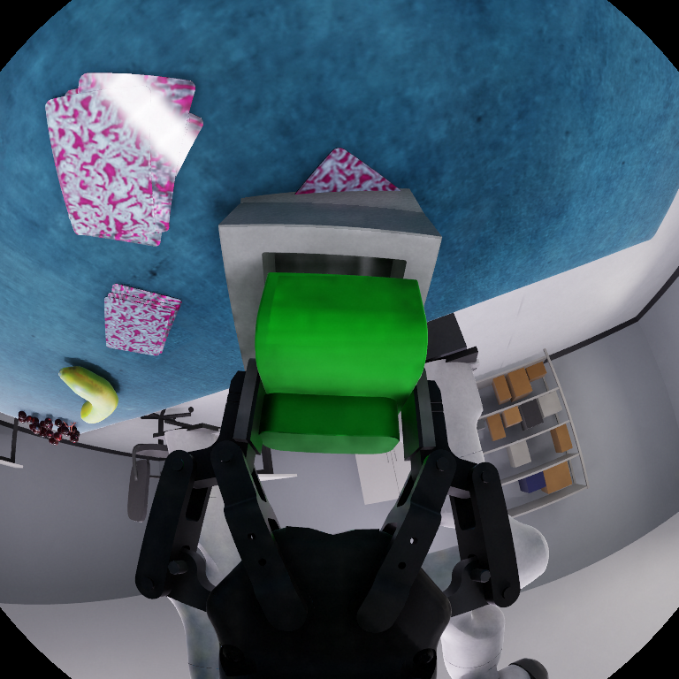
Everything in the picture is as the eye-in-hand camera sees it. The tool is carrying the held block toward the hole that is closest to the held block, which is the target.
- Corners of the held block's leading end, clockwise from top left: (267, 271), (418, 279), (390, 361), (282, 356)
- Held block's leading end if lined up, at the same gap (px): (330, 324)
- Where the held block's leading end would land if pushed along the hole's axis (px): (339, 314)
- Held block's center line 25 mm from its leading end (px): (338, 369)

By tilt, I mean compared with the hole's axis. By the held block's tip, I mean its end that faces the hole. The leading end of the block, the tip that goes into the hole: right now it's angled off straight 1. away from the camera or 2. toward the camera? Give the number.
2

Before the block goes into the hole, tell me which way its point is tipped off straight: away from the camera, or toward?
Toward
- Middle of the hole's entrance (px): (330, 314)
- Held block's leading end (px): (339, 323)
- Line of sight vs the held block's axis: 51°
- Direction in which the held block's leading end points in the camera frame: [0.02, -0.81, 0.59]
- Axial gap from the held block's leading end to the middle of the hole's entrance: 7.4 mm

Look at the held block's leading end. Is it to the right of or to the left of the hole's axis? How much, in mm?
4.2 mm right
